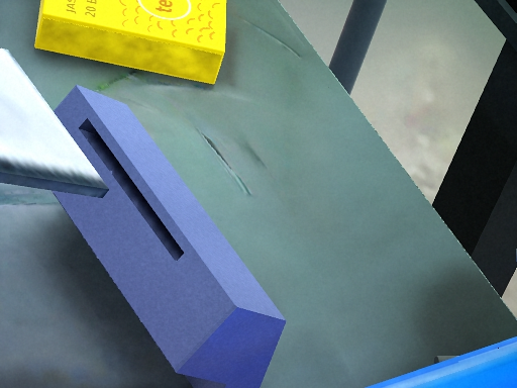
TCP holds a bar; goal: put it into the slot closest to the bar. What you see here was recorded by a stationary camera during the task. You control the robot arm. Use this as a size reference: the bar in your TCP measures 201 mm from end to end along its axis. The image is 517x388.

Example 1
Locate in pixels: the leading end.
(53, 122)
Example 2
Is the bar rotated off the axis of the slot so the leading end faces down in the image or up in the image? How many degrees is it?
Up, 7 degrees
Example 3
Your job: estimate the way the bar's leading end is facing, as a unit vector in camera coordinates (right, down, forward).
[0.61, 0.11, 0.78]
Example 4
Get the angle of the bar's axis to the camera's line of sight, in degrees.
45 degrees
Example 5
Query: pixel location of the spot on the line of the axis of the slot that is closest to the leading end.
(41, 158)
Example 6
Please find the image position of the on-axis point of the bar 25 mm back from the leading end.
(6, 113)
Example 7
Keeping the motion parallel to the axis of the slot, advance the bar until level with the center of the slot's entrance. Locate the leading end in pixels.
(141, 155)
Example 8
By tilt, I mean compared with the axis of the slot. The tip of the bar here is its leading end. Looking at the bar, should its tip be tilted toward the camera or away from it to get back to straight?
away
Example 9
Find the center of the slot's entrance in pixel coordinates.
(129, 188)
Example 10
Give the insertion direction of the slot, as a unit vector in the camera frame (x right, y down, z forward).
[0.55, 0.21, 0.81]
